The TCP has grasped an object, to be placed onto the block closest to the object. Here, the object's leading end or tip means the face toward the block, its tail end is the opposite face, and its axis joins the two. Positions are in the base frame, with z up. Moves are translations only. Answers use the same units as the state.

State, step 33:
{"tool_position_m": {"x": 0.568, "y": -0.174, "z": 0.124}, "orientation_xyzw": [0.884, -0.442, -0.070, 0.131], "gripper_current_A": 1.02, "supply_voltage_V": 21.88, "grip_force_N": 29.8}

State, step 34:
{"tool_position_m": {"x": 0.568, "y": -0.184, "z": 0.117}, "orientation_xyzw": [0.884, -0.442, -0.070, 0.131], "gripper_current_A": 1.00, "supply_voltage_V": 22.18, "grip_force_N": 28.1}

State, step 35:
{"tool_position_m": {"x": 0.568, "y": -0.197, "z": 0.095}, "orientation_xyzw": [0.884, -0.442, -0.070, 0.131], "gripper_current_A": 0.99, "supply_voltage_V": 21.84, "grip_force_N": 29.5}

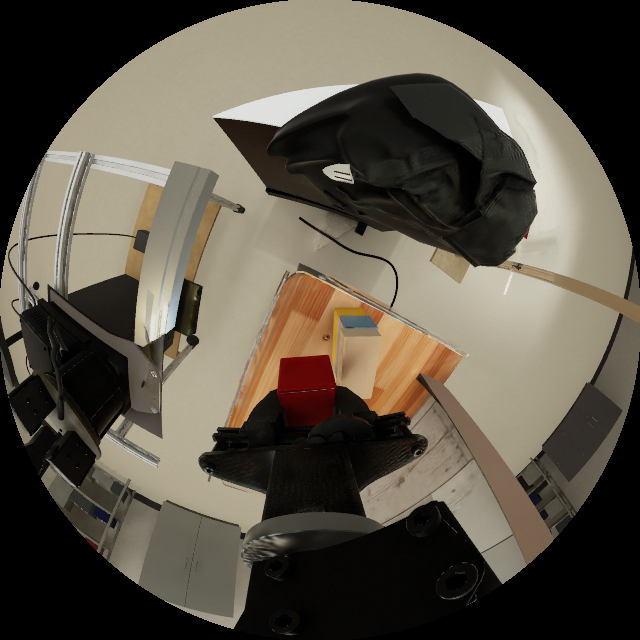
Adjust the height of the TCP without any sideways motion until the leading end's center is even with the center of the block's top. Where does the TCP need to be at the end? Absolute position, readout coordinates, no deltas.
{"x": 0.568, "y": -0.197, "z": 0.074}
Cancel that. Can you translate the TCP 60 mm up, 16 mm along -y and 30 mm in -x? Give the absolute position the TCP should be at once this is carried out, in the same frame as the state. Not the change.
{"x": 0.538, "y": -0.213, "z": 0.155}
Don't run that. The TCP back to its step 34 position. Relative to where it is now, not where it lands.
{"x": 0.000, "y": 0.013, "z": 0.022}
